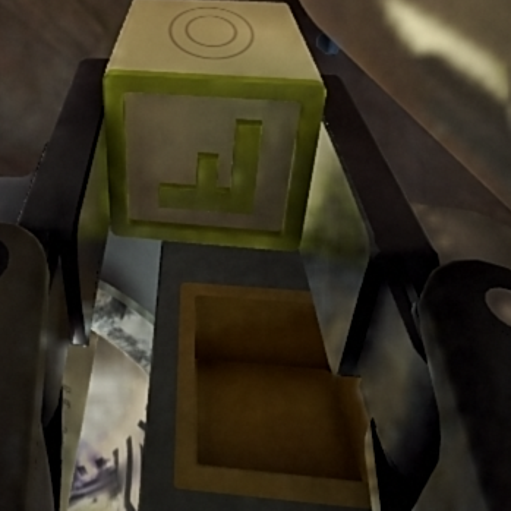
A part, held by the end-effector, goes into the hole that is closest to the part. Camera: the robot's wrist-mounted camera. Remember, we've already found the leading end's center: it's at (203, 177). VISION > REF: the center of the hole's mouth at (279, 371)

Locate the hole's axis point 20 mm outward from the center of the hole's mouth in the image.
(290, 278)
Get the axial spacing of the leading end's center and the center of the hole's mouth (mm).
31
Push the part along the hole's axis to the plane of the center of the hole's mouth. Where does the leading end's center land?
(196, 314)
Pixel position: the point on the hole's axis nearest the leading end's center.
(297, 220)
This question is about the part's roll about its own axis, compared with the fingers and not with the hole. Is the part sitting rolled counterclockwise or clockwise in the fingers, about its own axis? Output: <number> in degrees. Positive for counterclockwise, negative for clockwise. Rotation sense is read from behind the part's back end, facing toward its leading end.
-2.2
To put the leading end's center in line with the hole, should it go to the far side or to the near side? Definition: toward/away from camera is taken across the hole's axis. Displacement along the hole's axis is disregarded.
Near side
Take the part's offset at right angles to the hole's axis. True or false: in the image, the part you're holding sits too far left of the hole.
True
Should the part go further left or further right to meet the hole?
right
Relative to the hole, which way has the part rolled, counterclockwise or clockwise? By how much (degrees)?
0.8 degrees clockwise
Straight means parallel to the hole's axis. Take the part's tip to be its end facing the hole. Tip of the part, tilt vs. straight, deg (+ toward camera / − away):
-8.1°
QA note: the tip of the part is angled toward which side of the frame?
Left
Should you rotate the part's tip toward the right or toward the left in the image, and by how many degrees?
Toward the right, 1.8°
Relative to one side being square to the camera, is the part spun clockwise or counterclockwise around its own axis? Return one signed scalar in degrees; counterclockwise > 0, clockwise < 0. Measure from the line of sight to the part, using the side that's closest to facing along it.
+2.7
